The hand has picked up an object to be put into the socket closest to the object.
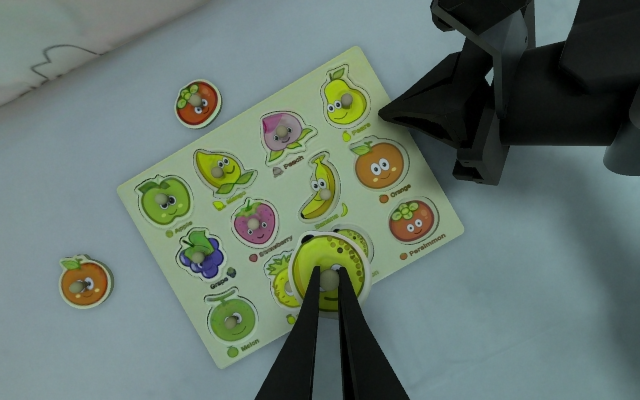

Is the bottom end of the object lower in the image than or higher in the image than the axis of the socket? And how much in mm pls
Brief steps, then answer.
Leading end at (329, 273), socket at (349, 250)
Gap along the axis ≈ 91.9 mm
Pushed straight in, it lands at (327, 242)
Its miss has a component of 7.5 px toward the top of the picture
Scale that way ≈ 0.96 px/mm
Offset = 7.5 / 0.96 = 7.8 mm
Final answer: Higher, 7.8 mm
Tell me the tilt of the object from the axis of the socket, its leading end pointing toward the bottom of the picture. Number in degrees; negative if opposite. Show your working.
Leading end at (329, 273)
10 mm back along its center line: (329, 278)
If it were straight, that would be at (329, 279)
The difference has a component of 1.3 px toward the top of the picture
At about 1.75 px/mm, that's 1.3 / 1.75 = 0.7 mm
Its rear end leans asin(0.7 / 10) = 4° that way, so its leading end points toward the bottom of the picture
Final answer: 4
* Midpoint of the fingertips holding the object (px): (329, 271)
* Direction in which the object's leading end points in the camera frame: [0.02, 0.07, 1.00]
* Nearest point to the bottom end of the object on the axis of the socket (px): (366, 286)
